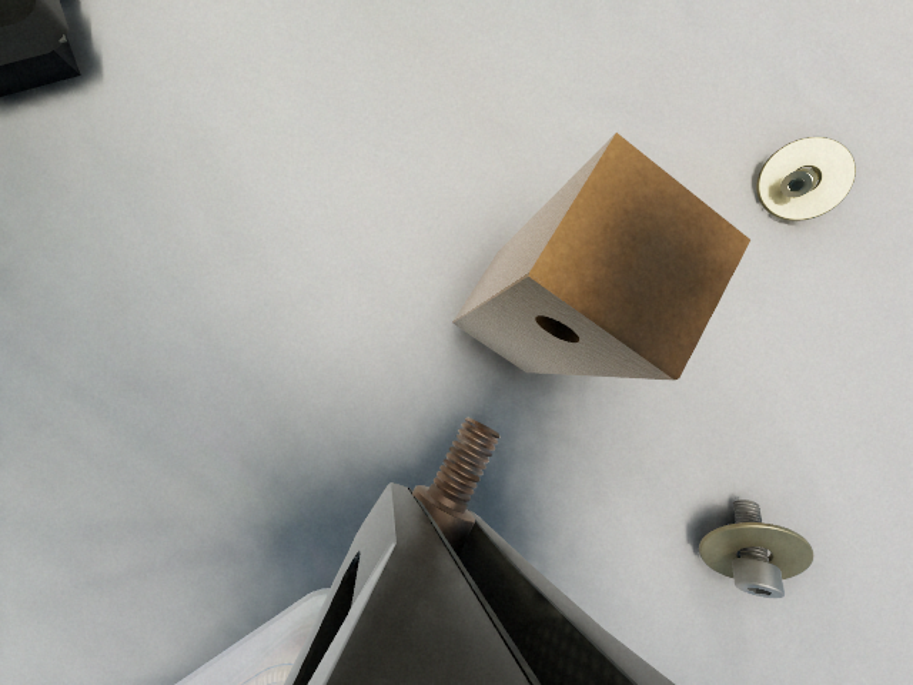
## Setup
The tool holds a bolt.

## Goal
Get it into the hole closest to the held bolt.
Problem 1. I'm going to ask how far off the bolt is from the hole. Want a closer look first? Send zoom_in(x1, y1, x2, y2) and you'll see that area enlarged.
zoom_in(320, 270, 650, 600)
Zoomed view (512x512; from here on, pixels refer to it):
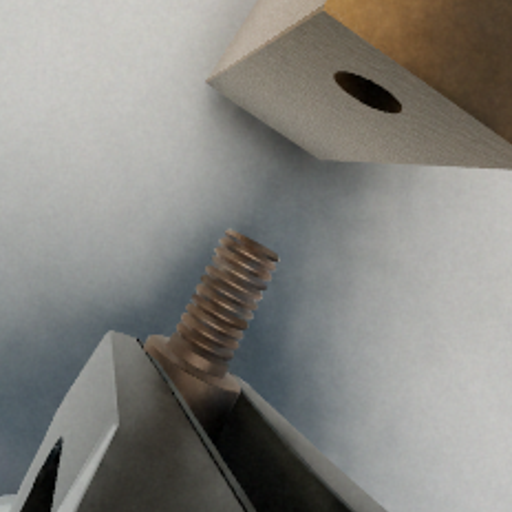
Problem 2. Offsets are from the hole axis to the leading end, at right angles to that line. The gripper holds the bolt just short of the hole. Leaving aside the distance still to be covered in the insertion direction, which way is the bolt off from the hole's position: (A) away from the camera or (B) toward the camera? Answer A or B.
B
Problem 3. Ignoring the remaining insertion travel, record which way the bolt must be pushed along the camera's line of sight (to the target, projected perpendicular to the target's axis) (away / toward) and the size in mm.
Away, 3.4 mm
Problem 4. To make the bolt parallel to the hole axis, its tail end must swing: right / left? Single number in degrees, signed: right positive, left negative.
-5
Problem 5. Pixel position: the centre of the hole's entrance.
(367, 92)
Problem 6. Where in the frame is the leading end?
(254, 241)
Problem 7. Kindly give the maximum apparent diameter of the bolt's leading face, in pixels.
64 px
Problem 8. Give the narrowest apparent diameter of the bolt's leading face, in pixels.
1 px
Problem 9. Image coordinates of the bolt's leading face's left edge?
(226, 226)
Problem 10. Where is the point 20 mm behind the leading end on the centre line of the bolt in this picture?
(179, 392)
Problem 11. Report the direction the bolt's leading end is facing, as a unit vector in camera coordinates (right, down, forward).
[0.46, -0.87, 0.17]
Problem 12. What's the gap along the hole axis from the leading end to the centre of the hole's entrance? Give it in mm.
25.4 mm
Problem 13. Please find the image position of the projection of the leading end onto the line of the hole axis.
(272, 253)
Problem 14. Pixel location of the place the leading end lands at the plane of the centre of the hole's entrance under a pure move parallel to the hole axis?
(352, 75)
